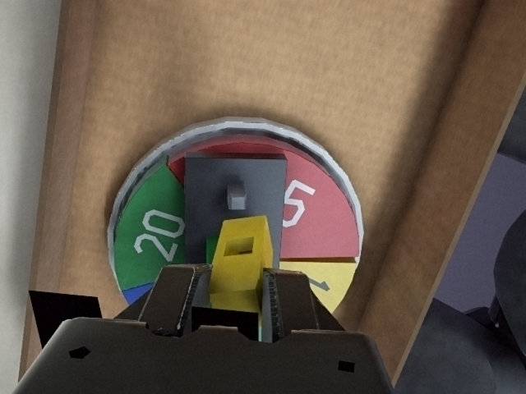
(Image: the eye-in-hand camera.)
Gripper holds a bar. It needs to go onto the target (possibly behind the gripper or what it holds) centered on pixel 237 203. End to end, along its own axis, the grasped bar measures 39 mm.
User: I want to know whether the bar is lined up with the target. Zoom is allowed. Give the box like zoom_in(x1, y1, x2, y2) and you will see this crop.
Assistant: zoom_in(170, 170, 290, 290)
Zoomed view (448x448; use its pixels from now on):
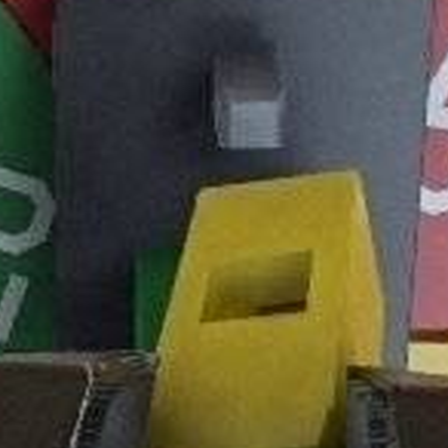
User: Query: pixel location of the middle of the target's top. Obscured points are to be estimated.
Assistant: (253,125)
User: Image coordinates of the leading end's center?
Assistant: (293,248)
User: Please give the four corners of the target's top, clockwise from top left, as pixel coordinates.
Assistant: (225,98), (282,98), (280,152), (223,151)
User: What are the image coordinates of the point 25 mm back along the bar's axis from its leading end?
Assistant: (266,411)
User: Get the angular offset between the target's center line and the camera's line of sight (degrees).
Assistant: 23°
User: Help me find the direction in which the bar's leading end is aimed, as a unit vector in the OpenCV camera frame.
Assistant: [0.05, -0.42, 0.91]
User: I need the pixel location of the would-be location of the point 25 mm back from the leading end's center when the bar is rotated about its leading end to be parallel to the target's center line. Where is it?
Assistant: (324,394)
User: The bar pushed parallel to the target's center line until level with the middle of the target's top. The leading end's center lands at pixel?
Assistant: (268,132)
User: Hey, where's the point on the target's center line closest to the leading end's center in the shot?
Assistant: (275,240)
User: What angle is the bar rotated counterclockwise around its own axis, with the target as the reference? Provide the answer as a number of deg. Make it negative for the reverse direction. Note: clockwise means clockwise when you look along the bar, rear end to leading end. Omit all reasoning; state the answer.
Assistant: 13
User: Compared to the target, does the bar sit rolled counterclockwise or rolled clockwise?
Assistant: counterclockwise
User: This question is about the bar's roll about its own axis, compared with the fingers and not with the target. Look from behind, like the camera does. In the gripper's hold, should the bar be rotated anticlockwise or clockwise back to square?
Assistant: It should be rotated clockwise by 13 degrees.
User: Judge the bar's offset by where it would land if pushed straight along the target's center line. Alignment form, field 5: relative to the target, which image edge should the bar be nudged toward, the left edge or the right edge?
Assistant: Left edge
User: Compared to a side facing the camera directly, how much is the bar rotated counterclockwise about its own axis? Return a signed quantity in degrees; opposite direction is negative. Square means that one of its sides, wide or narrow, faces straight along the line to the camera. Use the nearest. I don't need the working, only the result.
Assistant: 18
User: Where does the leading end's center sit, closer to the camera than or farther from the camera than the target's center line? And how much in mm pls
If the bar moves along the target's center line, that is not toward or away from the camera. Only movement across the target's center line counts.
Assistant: farther, 1.1 mm
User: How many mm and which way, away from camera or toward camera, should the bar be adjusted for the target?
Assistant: 1.1 mm toward the camera.
